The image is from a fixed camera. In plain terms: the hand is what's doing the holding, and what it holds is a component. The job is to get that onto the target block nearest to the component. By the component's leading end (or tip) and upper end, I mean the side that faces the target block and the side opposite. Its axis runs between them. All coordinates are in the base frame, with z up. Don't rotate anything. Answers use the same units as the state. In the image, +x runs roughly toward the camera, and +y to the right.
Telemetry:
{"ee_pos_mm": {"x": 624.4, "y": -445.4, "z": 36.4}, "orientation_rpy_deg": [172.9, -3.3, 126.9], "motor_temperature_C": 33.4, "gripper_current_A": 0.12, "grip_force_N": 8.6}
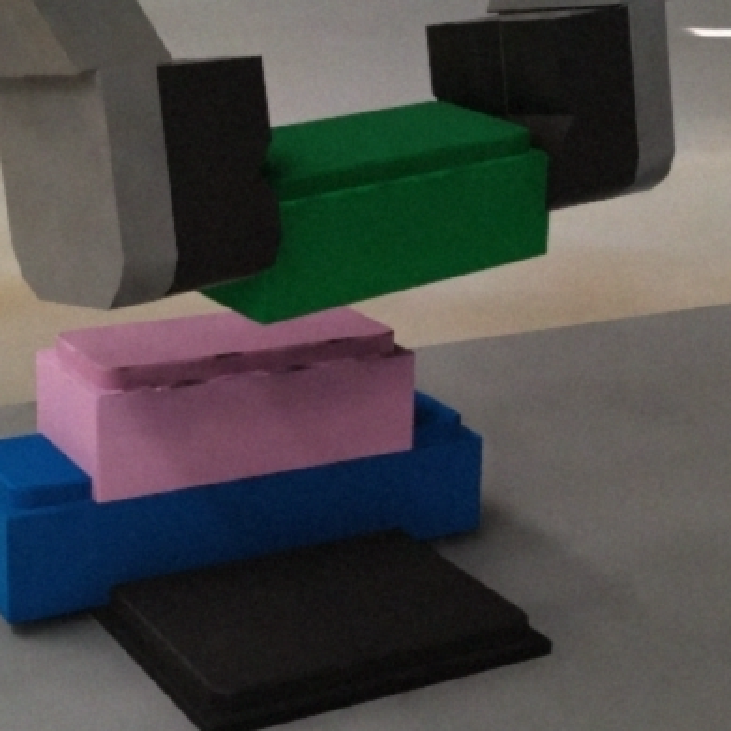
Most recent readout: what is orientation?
[172.9, -3.3, 126.9]
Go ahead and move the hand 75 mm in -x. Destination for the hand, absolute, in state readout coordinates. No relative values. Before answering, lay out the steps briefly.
Now at {"x": 624.4, "y": -445.4, "z": 36.4}
Move by {"x": -75.0, "y": 0.0, "z": 0.0}
x: 624.4 - 75.0 = 549.4
y: -445.4 + 0.0 = -445.4
z: 36.4 + 0.0 = 36.4
Answer: {"x": 549.4, "y": -445.4, "z": 36.4}
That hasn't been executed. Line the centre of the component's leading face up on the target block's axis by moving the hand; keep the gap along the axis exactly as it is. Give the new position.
{"x": 617.2, "y": -457.4, "z": 36.4}
